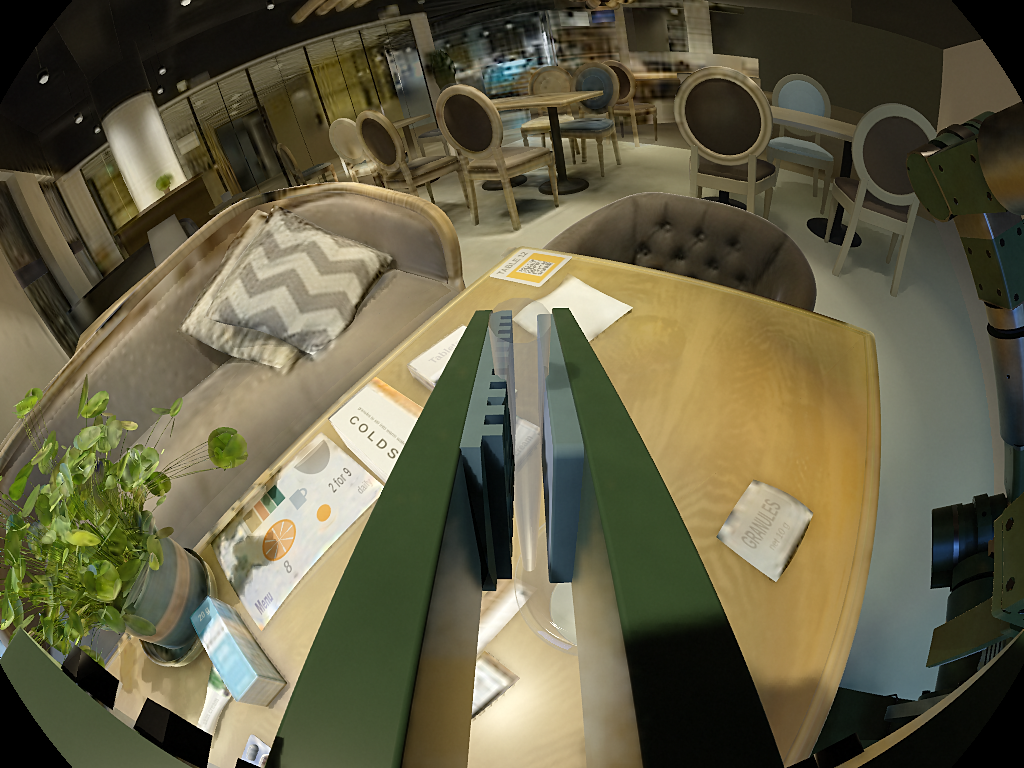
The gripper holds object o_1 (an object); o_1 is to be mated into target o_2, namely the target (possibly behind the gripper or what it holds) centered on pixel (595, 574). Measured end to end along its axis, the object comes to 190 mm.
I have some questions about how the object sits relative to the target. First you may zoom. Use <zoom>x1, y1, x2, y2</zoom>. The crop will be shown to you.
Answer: <zoom>330, 380, 690, 740</zoom>
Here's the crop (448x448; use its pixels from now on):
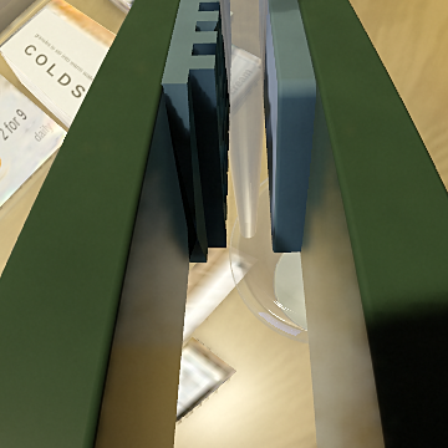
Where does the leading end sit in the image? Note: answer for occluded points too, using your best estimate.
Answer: (248, 230)
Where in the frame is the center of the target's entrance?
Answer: (330, 241)
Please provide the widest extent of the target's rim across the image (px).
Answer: 147
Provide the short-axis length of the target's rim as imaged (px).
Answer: 135
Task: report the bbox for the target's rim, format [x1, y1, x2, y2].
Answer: [257, 176, 403, 312]
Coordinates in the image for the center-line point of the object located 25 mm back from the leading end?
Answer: (247, 221)
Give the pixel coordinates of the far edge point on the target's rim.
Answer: (312, 178)
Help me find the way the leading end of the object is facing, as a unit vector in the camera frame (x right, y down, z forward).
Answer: [0.04, 0.56, 0.83]
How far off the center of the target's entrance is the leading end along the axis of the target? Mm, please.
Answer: 7 mm
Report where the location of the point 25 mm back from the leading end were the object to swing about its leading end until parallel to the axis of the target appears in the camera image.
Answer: (239, 210)
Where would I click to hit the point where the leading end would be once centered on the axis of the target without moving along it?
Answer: (330, 237)
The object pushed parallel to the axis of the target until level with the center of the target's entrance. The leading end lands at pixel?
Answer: (250, 234)
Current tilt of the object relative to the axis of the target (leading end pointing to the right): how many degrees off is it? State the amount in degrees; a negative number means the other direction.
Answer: -6
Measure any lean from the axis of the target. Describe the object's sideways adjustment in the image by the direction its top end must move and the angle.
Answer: Left, 6°
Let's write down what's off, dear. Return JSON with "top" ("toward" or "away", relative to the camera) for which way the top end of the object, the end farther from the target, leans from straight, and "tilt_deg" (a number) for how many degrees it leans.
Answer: {"top": "toward", "tilt_deg": 12}
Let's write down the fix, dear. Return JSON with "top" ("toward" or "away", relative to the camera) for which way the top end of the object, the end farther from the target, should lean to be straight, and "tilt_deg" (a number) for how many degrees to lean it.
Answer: {"top": "away", "tilt_deg": 12}
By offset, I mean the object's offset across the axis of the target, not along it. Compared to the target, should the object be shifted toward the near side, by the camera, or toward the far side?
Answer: Toward the near side, 12 mm.
